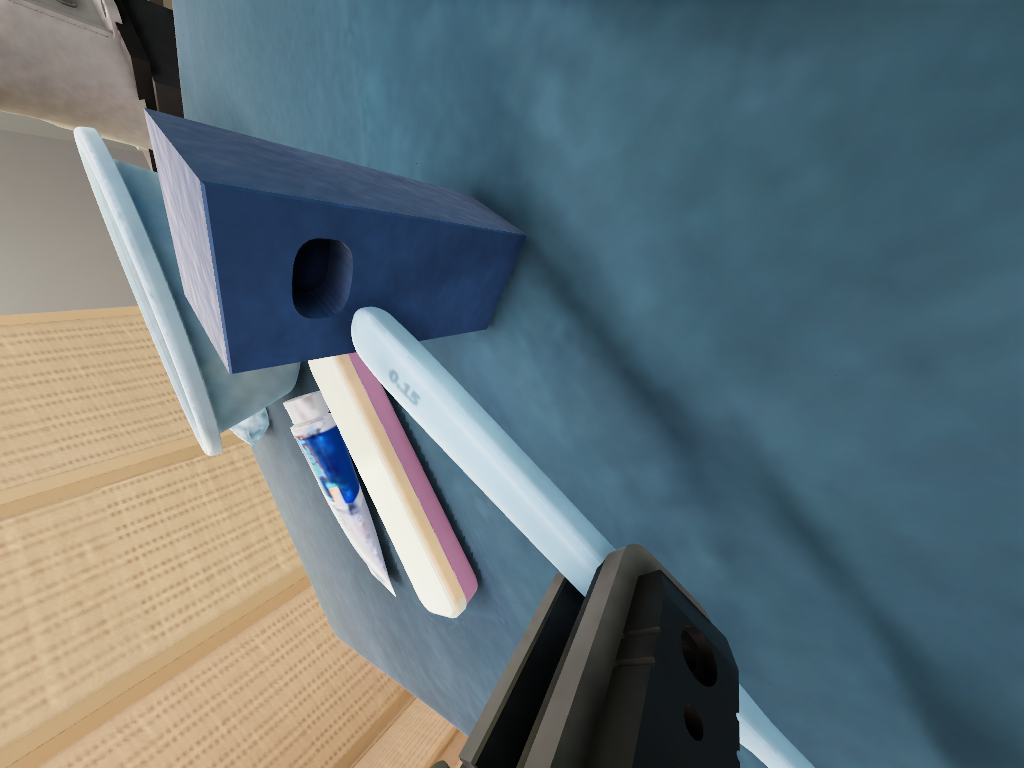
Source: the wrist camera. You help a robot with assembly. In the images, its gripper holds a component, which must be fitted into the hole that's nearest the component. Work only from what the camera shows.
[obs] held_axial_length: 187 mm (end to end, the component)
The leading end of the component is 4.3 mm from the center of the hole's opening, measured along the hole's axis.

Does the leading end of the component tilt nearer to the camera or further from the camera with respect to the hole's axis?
nearer
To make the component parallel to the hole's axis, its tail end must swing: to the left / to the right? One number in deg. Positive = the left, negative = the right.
1.3
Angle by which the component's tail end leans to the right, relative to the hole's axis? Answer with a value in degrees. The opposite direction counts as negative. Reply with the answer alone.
1.3
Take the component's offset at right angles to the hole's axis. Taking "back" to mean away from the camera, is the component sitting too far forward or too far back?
too far back
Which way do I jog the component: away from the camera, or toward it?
toward
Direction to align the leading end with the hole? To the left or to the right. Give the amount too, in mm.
0.6 mm left
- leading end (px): (356, 315)
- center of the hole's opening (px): (323, 281)
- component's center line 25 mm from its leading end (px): (423, 387)
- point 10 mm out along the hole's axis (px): (345, 306)
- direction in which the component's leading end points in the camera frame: [-0.69, -0.71, 0.14]
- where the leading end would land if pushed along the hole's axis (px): (347, 305)
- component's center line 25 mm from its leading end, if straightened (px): (414, 381)
